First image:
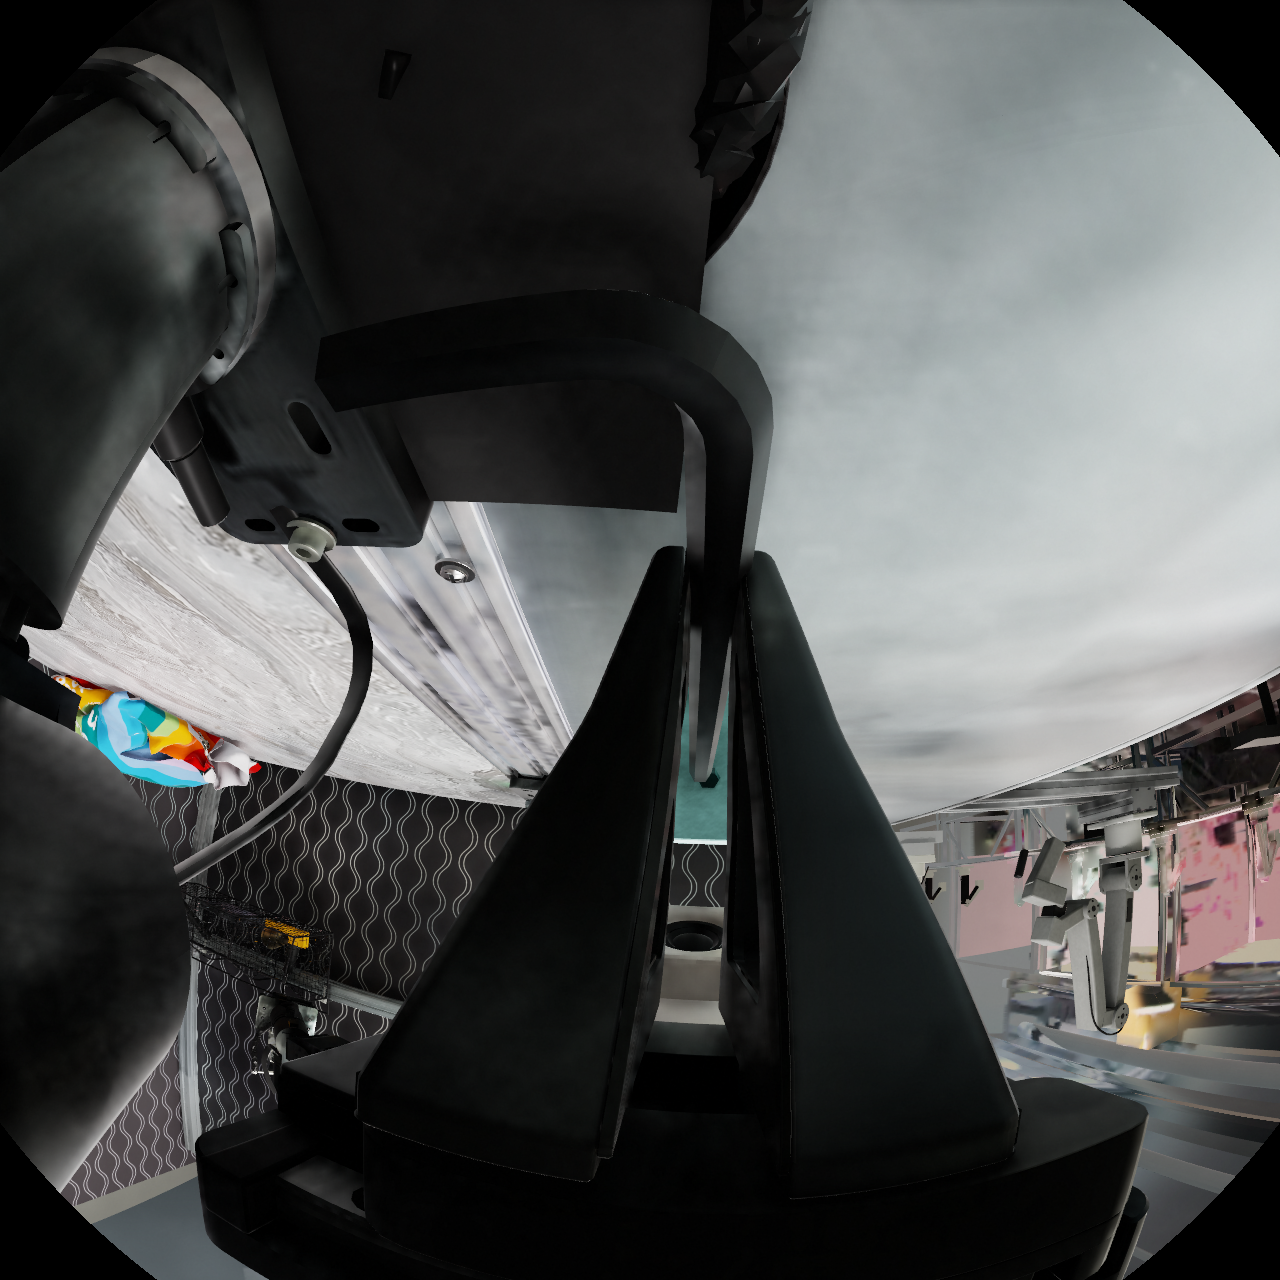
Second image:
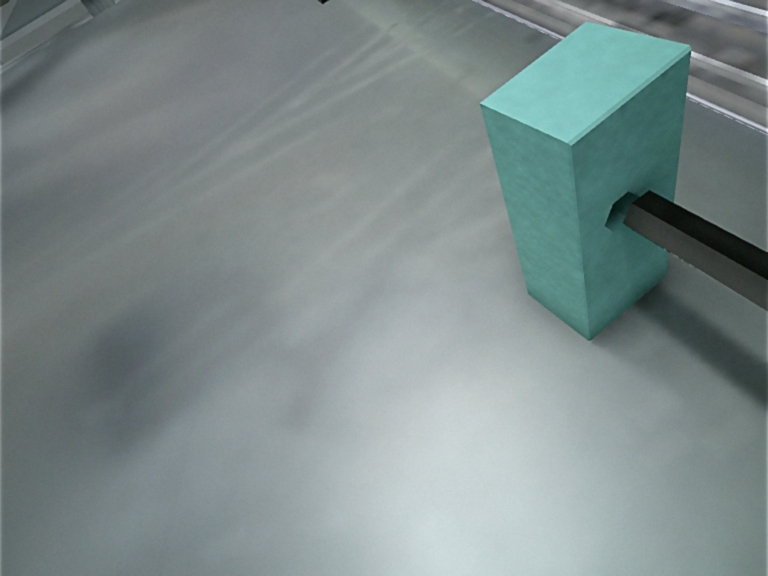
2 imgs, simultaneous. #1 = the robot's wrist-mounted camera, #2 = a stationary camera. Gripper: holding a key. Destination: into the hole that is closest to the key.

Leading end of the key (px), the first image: (700, 772)
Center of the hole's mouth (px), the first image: (708, 777)
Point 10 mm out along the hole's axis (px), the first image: (707, 773)
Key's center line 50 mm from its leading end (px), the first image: (702, 744)
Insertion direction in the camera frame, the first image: [0.14, 0.42, 0.90]
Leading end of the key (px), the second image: (640, 210)
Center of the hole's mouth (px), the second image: (622, 211)
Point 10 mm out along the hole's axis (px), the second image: (666, 234)
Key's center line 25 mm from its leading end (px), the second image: (760, 278)
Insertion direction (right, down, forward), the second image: [-0.51, -0.54, 0.66]
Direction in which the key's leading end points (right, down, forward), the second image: [-0.46, -0.57, 0.68]
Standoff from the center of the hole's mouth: 1.4 mm
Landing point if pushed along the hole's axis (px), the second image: (634, 207)
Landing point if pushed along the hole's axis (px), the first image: (700, 773)

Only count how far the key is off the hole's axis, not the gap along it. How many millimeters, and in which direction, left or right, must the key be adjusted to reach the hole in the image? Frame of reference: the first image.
3.3 mm, right

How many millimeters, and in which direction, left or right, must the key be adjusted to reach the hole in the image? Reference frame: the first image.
3.3 mm, right

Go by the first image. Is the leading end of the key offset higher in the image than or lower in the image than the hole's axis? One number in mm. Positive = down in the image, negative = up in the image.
-2.0

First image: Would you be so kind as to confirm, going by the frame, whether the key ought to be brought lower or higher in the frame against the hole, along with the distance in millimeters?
Lower, 2.0 mm

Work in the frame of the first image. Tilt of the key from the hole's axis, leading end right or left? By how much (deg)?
Left, 3°

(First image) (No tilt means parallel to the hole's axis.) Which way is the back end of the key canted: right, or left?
It's canted right.

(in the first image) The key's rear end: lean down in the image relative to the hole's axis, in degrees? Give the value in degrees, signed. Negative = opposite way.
1
